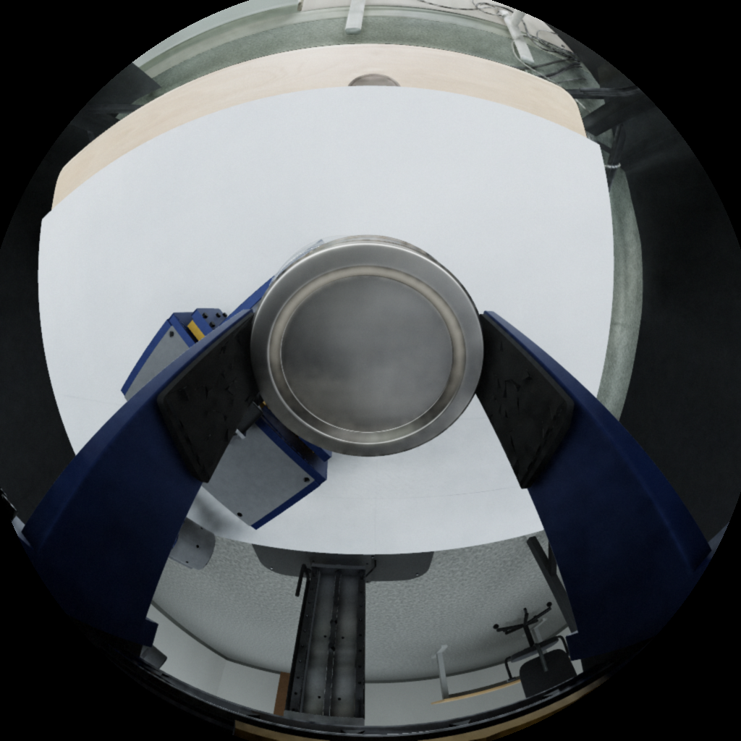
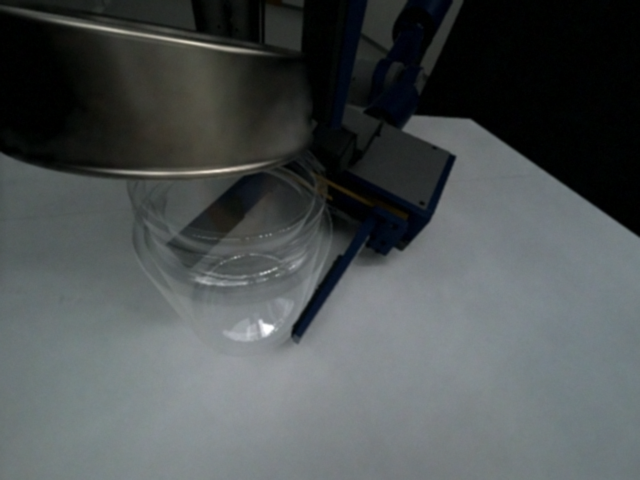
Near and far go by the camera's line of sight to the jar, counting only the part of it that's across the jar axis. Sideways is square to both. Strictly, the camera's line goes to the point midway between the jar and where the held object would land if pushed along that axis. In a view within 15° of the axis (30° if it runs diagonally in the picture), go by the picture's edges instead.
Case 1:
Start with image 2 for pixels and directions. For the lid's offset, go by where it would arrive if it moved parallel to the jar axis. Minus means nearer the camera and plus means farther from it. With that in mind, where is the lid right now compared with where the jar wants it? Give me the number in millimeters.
+7.9 mm
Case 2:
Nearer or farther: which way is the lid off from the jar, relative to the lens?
Farther
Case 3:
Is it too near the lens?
No
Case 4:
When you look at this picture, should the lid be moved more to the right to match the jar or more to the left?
right
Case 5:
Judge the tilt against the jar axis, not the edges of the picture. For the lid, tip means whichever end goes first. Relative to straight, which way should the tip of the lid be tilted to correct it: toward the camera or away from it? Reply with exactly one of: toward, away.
away
